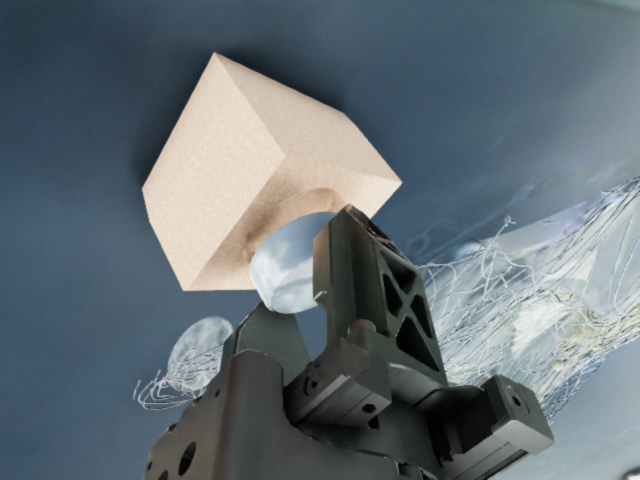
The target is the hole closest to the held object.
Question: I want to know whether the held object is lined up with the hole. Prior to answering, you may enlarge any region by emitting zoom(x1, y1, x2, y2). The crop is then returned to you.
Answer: zoom(160, 100, 400, 340)
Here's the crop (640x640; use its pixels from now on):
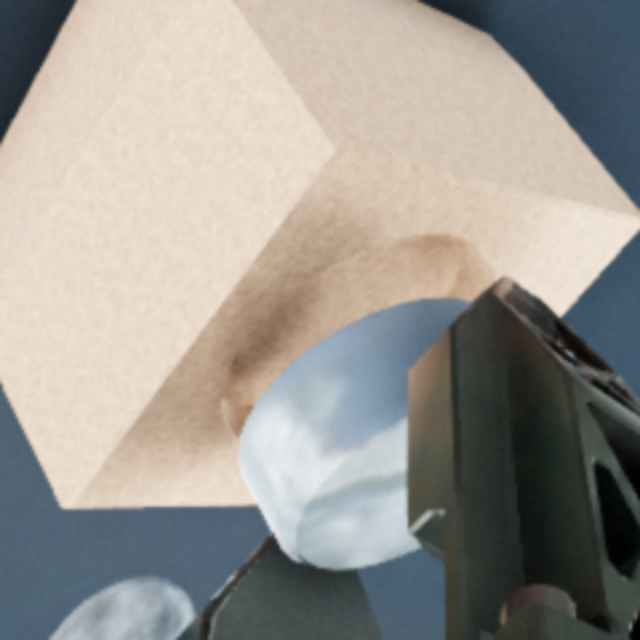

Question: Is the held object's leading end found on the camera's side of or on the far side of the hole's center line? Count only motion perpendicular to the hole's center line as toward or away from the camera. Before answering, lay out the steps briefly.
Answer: Leading end at (371, 398), hole at (362, 347)
Gap along the axis ≈ 10.4 mm
Pushed straight in, it lands at (332, 337)
Its miss has a component of 24.5 px towards the camera
Scale that way ≈ 3.99 px/mm
Offset = 24.5 / 3.99 = 6.1 mm
=> Camera's side

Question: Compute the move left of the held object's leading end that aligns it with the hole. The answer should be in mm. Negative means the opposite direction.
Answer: -2.5

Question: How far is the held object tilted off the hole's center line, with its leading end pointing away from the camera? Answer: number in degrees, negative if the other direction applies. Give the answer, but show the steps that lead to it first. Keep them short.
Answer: Leading end at (371, 398)
10 mm back along its center line: (410, 460)
If it were straight, that would be at (411, 460)
The difference has a component of 0.2 px towards the camera
At about 3.61 px/mm, that's 0.2 / 3.61 = 0.1 mm
Its back end leans asin(0.1 / 10) = 1° that way, so its leading end points away from the camera
=> 1
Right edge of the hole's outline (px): (492, 264)
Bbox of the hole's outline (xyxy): [221, 234, 495, 449]
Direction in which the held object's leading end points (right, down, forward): [-0.48, -0.74, 0.48]
